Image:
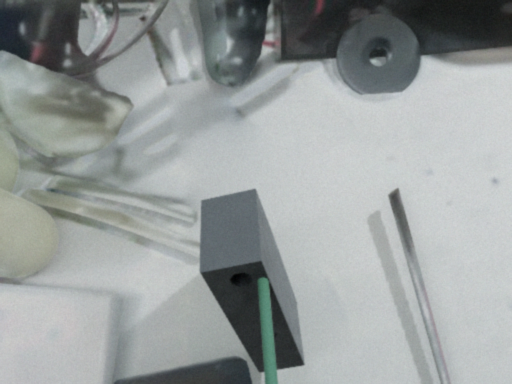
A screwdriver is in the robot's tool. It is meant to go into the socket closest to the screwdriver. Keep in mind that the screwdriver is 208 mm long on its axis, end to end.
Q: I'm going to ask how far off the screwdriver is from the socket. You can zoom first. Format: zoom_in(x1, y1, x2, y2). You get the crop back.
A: zoom_in(190, 240, 300, 350)
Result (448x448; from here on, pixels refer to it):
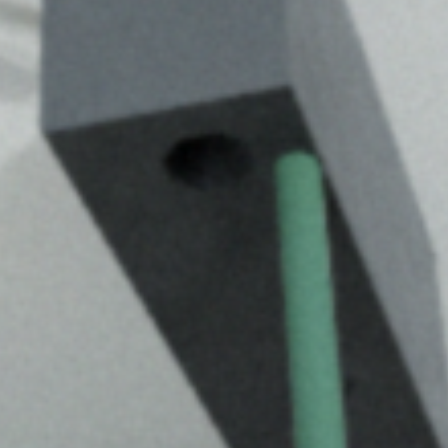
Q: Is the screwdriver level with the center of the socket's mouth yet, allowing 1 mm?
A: Yes
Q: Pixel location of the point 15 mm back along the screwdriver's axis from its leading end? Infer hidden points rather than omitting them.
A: [308, 297]
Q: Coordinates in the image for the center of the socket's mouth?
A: [210, 163]
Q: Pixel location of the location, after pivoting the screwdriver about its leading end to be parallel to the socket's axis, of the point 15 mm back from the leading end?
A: [308, 296]
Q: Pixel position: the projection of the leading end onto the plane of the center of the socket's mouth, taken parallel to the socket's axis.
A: [297, 160]
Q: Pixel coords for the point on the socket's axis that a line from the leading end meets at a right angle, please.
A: [210, 168]
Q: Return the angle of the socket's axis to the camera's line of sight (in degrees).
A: 56.3
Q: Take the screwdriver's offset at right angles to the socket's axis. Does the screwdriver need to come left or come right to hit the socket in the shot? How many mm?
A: Left, 9 mm
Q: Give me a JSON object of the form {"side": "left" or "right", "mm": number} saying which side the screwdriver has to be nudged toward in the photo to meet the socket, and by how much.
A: {"side": "left", "mm": 9}
